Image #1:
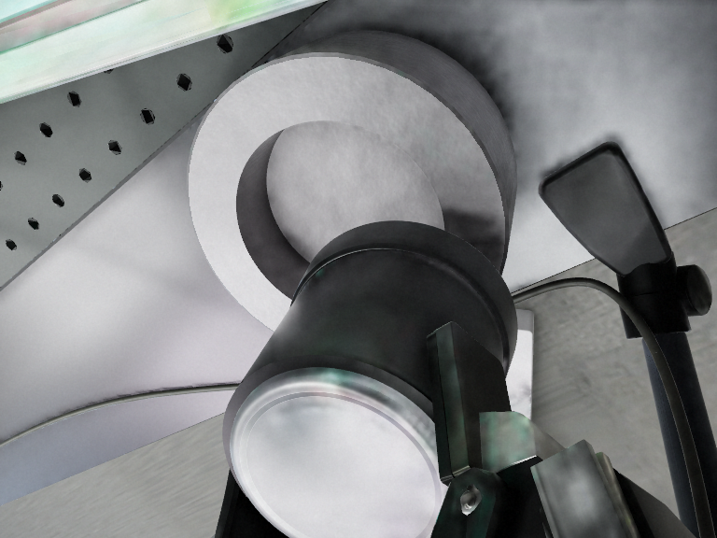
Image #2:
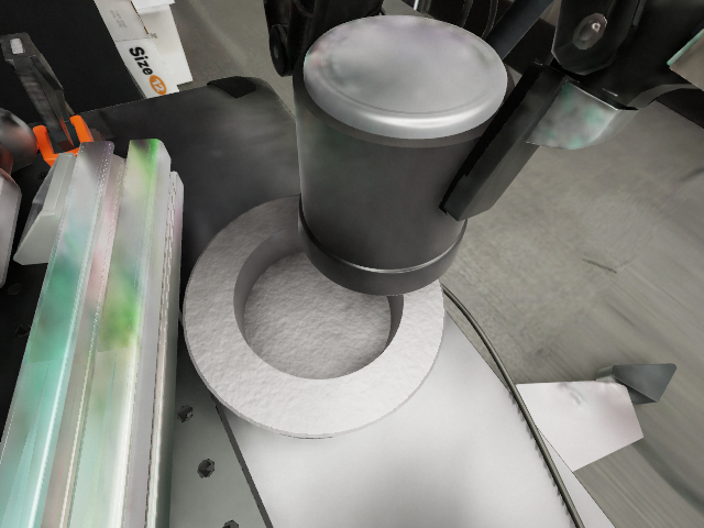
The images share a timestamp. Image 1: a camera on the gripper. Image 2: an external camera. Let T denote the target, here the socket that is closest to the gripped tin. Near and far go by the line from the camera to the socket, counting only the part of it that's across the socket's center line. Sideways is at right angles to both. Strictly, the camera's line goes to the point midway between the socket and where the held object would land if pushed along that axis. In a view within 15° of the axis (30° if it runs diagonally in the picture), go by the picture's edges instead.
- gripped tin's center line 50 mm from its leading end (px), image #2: (393, 129)
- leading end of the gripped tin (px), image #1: (403, 324)
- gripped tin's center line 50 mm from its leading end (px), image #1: (364, 418)
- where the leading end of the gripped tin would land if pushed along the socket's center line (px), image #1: (414, 295)
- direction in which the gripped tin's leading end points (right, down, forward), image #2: [-0.02, 0.51, 0.86]
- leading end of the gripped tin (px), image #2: (379, 223)
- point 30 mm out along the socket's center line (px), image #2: (324, 258)
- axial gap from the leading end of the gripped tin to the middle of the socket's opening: 18 mm
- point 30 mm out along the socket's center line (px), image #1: (305, 271)
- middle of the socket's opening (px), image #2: (321, 291)
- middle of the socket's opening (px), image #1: (336, 229)
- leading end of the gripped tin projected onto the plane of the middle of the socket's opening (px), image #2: (372, 244)

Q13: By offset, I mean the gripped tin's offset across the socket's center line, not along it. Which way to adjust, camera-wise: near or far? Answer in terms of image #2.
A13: Near.

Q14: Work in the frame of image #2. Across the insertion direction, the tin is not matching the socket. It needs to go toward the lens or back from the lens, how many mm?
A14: Toward the lens, 32 mm.
